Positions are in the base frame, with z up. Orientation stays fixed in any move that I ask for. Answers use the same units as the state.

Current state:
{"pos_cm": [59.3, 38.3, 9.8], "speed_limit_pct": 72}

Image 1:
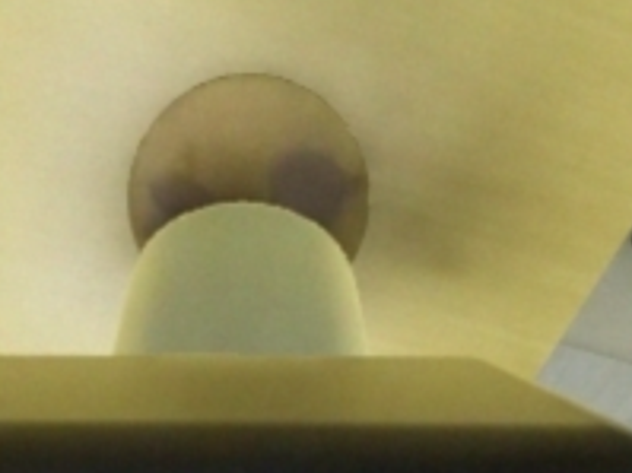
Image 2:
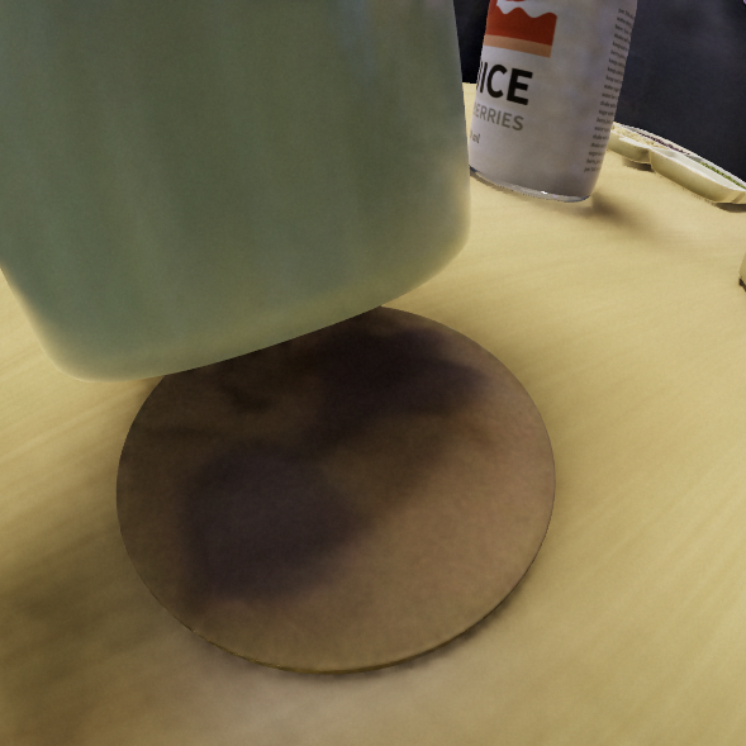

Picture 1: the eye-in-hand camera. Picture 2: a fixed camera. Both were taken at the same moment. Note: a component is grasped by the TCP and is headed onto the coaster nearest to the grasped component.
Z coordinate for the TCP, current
9.8
